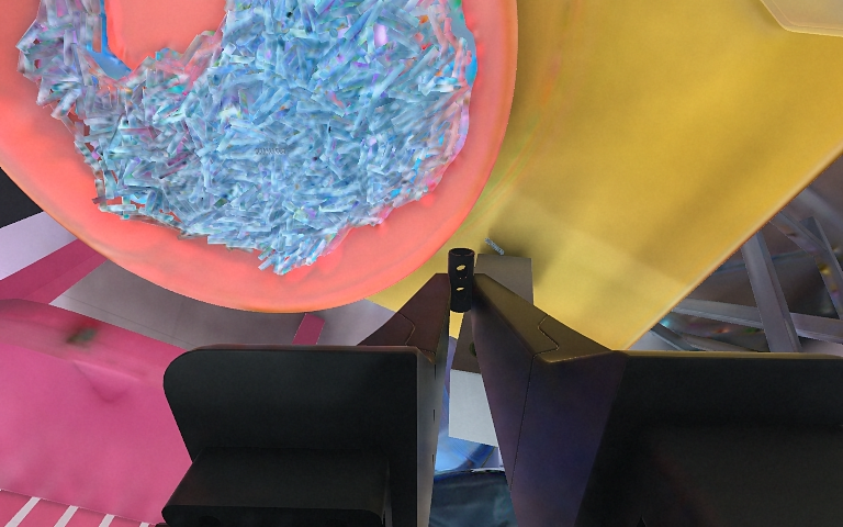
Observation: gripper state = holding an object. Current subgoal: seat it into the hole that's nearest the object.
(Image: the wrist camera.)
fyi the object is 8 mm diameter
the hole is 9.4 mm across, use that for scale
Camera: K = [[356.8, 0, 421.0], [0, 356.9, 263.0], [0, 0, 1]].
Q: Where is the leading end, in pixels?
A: (459,307)
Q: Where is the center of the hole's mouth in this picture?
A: (484,349)
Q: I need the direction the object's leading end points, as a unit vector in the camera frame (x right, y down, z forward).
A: [0.00, 0.93, 0.36]
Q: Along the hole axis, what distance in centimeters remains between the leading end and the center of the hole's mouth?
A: 2.03 cm
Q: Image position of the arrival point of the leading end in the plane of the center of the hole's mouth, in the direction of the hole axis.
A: (457,355)
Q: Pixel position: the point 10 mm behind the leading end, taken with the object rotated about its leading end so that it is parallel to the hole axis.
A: (460,280)
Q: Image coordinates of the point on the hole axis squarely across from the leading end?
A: (488,301)
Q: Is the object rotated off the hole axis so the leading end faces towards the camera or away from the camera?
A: Towards
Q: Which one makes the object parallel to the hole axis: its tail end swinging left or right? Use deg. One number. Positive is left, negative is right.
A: 0.0
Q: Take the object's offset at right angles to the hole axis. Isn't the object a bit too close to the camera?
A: Yes
